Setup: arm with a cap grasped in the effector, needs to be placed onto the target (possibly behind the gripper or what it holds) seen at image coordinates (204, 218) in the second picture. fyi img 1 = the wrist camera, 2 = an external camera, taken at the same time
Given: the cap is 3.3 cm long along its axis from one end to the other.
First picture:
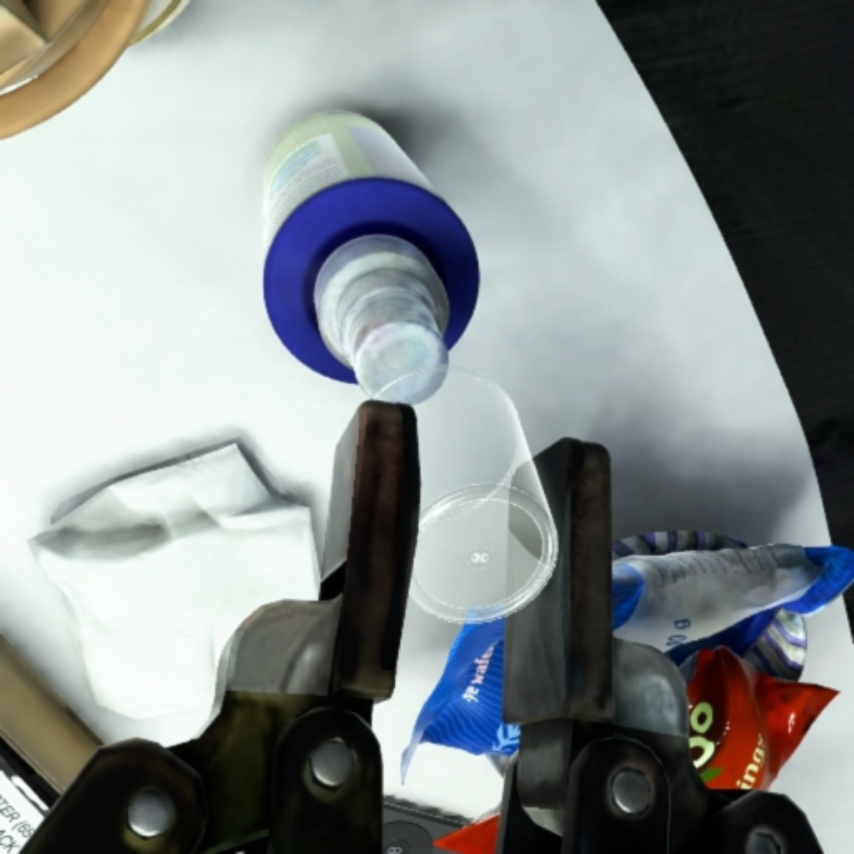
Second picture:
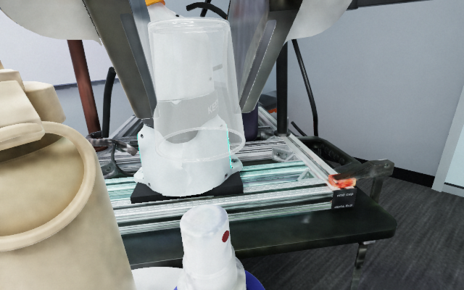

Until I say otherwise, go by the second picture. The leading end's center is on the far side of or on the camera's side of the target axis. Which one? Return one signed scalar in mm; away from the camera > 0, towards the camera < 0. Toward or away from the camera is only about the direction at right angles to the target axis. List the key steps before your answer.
The second picture: leading end at (201, 143), target at (204, 218)
The first picture: leading end at (436, 444), target at (402, 366)
Let g be the gap along the axis, d the offset away from the second picture's camera, and s the offset to the right in the second picture
s ≈ 1.8 mm
In the second picture it looks 22.2 mm out along the axis: 0.78 g + 0.63 d - 0.01 s = 22.2
In the first picture it looks 13.4 mm out along the axis: 0.38 g - 0.73 d + 0.57 s = 13.4
Solving: g = 29.7 mm, d = -1.5 mm
So: -1.5
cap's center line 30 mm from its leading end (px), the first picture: (475, 546)
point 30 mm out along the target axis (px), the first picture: (428, 434)
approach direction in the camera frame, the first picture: [-0.16, -0.41, 0.90]
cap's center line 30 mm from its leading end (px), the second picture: (190, 36)
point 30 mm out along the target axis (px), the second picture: (195, 141)
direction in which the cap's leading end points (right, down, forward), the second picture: [0.04, 0.92, 0.38]
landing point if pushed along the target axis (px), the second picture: (209, 220)
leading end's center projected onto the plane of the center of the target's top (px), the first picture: (409, 376)
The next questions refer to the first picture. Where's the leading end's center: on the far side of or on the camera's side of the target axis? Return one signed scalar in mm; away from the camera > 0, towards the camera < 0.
2.3
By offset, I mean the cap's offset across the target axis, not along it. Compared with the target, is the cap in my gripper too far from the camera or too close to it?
It's too far from the camera.
